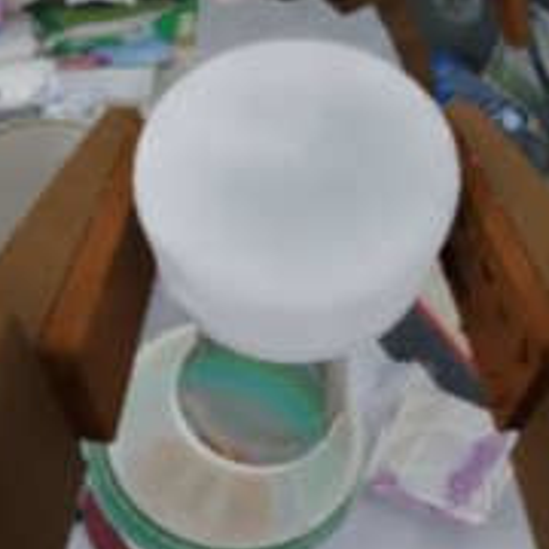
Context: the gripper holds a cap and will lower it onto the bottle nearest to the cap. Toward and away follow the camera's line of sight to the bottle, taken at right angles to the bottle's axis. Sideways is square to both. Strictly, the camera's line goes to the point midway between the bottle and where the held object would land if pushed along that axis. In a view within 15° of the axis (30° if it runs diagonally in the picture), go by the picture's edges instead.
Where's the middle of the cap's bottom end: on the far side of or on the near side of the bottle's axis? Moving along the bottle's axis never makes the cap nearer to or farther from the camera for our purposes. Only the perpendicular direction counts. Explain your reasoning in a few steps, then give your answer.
Bottom at x=294, y=230, bottle at x=270, y=370
Gap along the axis ≈ 29.7 mm
Pushed straight on, it lands at x=251, y=340
Its miss has a component of 21.2 px to the far side
Scale that way ≈ 5.88 px/mm
Offset = 21.2 / 5.88 = 3.6 mm
Answer: Far side
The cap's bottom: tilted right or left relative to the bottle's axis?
Right
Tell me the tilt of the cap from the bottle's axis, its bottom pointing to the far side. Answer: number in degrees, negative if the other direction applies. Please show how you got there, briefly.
Bottom at x=294, y=230
10 mm back along its center line: x=296, y=185
If it were straight, that would be at x=316, y=170
The difference has a component of 18.4 px to the near side
At about 7.52 px/mm, that's 18.4 / 7.52 = 2.4 mm
Its tail end leans asin(2.4 / 10) = 14° that way, so its bottom points to the far side
Answer: 14
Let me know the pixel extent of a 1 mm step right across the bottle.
6.8
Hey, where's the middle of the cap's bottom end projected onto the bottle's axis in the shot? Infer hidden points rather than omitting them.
x=322, y=269
